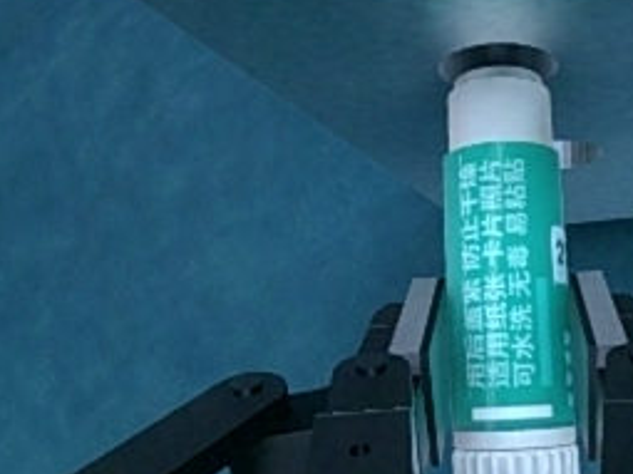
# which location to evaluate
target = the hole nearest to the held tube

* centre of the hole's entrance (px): x=497, y=69
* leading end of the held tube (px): x=498, y=83
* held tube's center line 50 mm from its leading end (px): x=508, y=319
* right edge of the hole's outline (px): x=557, y=67
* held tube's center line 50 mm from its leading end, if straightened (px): x=506, y=318
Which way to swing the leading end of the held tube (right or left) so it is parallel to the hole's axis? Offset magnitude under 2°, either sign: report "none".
none
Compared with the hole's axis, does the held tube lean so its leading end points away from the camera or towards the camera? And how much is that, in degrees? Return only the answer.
towards, 1°
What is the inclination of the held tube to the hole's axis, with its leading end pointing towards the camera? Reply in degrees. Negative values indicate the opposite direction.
1
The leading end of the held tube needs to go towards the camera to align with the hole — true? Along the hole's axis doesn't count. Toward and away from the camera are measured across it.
yes
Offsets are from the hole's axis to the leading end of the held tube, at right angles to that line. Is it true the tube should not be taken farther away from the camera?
Yes
